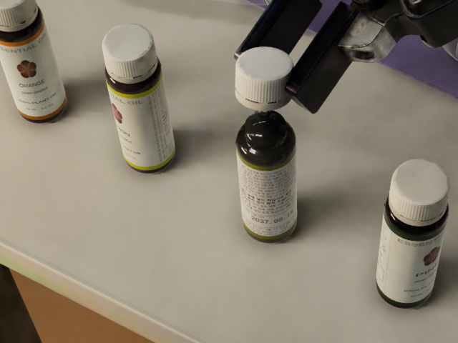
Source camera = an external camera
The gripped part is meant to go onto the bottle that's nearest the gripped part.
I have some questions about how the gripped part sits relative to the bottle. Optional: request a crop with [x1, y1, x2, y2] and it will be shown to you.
[190, 60, 310, 180]
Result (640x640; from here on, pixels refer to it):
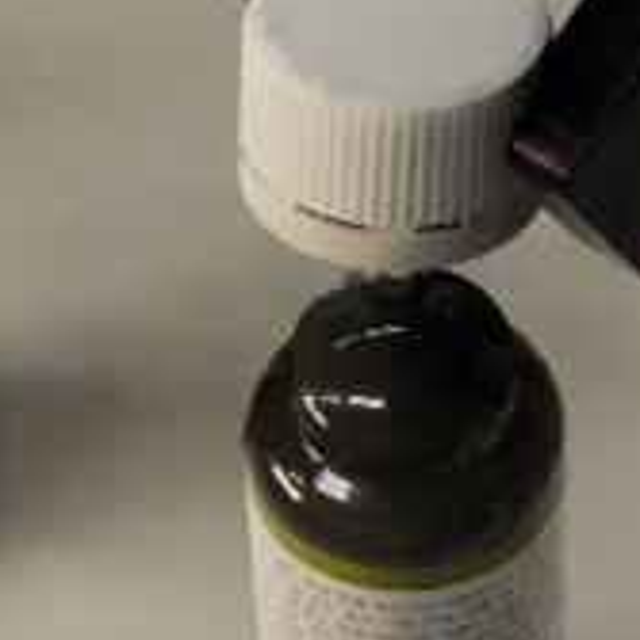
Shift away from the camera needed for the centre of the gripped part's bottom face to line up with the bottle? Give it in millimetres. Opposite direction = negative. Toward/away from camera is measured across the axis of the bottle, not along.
+0.4
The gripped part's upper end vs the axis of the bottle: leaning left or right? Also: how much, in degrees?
3.4 degrees right
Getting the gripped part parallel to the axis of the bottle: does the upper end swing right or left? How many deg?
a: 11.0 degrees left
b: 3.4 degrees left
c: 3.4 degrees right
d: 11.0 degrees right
b
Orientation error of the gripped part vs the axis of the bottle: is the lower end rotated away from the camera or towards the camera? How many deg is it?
12.4 degrees towards
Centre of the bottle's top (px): [401, 351]
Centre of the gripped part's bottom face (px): [394, 174]
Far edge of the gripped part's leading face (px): [387, 79]
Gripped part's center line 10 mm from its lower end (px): [397, 60]
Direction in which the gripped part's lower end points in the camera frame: [0.00, 0.73, 0.69]
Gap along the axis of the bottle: 20.9 mm
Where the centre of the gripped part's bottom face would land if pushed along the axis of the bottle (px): [402, 355]
